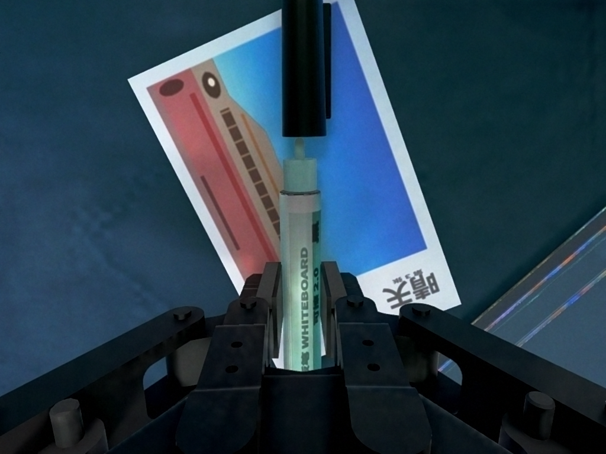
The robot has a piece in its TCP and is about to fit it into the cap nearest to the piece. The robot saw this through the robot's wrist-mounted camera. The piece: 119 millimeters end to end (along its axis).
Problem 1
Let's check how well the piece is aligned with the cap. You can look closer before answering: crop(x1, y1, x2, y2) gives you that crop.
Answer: crop(220, 110, 380, 270)
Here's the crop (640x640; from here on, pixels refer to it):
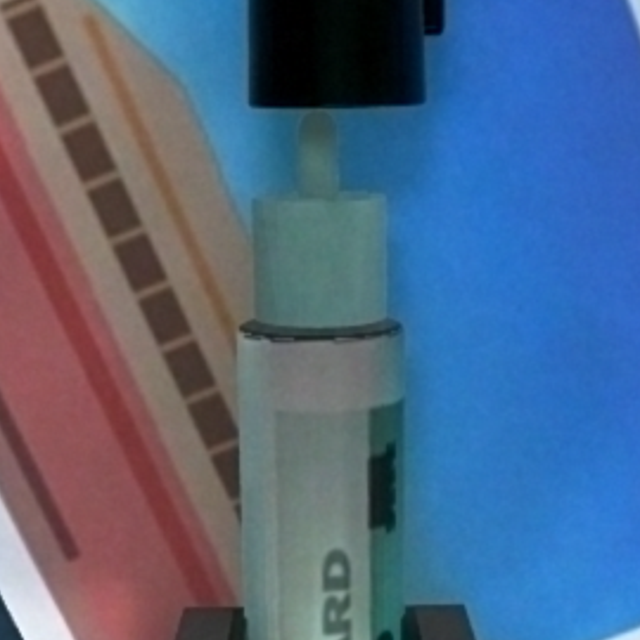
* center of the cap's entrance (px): [337, 105]
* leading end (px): [317, 109]
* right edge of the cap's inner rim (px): [413, 104]
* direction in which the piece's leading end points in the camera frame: [-0.01, -0.97, -0.25]
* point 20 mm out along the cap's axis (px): [340, 321]
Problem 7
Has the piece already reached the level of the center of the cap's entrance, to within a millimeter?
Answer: yes
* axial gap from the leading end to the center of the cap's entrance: 0 mm
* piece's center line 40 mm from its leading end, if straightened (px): [325, 526]
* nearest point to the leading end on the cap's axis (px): [337, 109]
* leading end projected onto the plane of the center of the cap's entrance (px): [317, 106]
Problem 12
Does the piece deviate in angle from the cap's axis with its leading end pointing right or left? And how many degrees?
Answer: 0 degrees
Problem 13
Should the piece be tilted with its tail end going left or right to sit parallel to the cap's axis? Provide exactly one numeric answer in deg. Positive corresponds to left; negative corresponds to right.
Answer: 0
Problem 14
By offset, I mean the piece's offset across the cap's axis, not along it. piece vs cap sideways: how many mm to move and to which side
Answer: 2 mm, right
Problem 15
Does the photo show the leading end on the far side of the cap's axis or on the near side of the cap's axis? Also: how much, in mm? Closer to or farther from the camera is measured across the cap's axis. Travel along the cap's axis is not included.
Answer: Unclear from this view: probably between 19 mm to the near side and 10 mm to the far side. A closer look or another angle would help.
